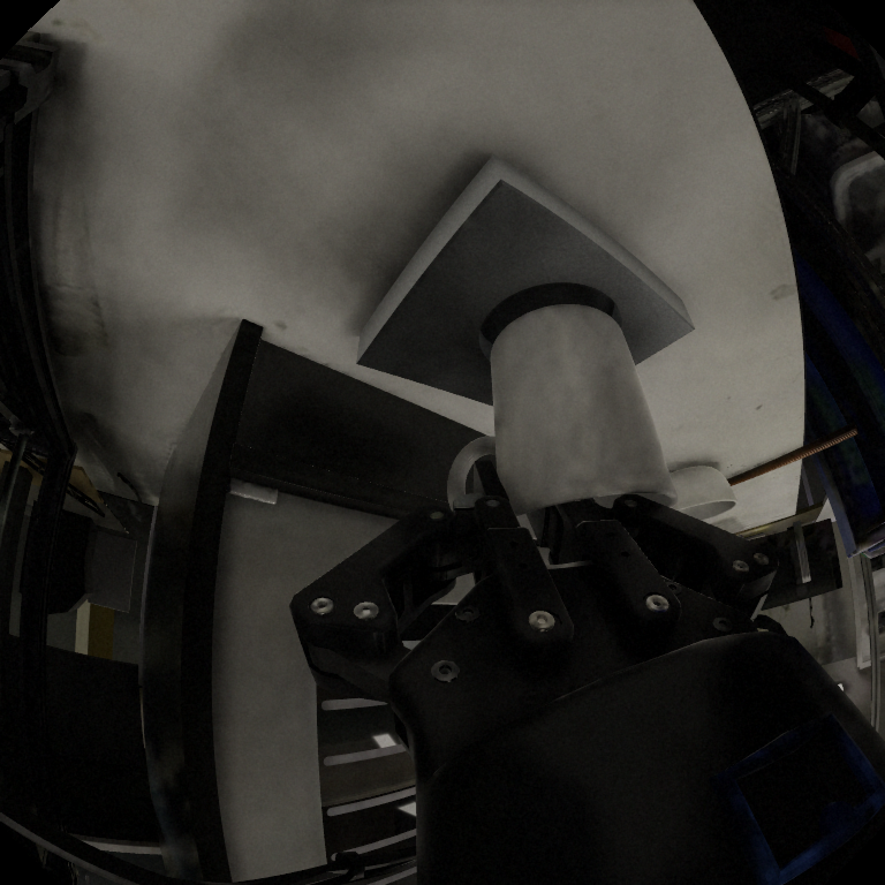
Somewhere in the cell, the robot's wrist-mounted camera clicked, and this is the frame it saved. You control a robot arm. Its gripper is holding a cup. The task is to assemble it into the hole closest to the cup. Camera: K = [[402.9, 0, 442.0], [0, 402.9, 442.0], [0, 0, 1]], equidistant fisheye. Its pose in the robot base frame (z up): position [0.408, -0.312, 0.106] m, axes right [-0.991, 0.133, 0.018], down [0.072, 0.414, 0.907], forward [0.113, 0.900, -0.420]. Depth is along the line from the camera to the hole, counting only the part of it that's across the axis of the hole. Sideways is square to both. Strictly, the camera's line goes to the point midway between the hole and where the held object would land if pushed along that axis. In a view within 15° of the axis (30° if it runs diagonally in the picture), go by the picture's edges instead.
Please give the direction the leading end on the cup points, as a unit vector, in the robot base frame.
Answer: [0.01, -0.01, -1.00]
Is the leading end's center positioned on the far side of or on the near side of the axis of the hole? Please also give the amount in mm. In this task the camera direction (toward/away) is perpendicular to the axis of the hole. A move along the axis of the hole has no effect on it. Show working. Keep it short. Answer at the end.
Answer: Leading end at (556, 345), hole at (551, 335)
Gap along the axis ≈ 2.2 mm
Pushed straight in, it lands at (555, 341)
Its miss has a component of 6.7 px to the far side
Scale that way ≈ 1.32 px/mm
Offset = 6.7 / 1.32 = 5.1 mm
Answer: 5.1 mm to the far side
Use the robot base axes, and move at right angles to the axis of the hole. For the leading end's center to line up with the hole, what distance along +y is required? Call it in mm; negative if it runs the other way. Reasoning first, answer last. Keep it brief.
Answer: Move right ≈ -1.1 mm, along [-0.97, -0.23, 0.00]
Move to the far side ≈ -5.1 mm, along [-0.23, 0.97, 0.00]
y: -1.1 × -0.23 + -5.1 × 0.97 = -4.7 mm
Answer: -4.7
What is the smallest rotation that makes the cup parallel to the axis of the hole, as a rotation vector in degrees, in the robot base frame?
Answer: [1, 1, 0]
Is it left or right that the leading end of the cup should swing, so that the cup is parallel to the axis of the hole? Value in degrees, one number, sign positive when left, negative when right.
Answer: -1
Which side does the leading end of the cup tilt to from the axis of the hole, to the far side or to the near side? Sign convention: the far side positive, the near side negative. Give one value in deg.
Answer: -1
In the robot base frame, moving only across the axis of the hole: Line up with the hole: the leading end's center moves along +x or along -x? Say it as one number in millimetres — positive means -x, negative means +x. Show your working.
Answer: Move right ≈ -1.1 mm, along [-0.97, -0.23, 0.00]
Move to the far side ≈ -5.1 mm, along [-0.23, 0.97, 0.00]
x: -1.1 × -0.97 + -5.1 × -0.23 = 2.2 mm
Answer: -2.2
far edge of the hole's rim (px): (560, 374)
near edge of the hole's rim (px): (539, 284)
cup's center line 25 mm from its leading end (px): (566, 391)
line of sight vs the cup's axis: 54°
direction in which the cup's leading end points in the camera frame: [-0.03, -0.91, 0.41]
